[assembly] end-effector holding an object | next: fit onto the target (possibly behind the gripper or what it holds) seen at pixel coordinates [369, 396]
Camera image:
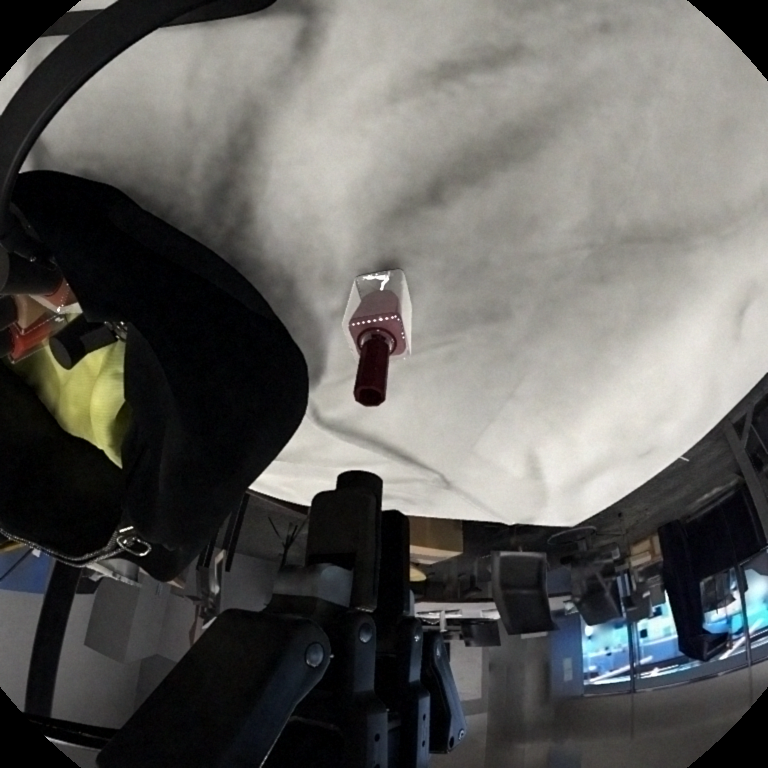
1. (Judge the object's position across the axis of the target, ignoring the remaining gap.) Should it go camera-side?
Yes.
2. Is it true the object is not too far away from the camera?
No
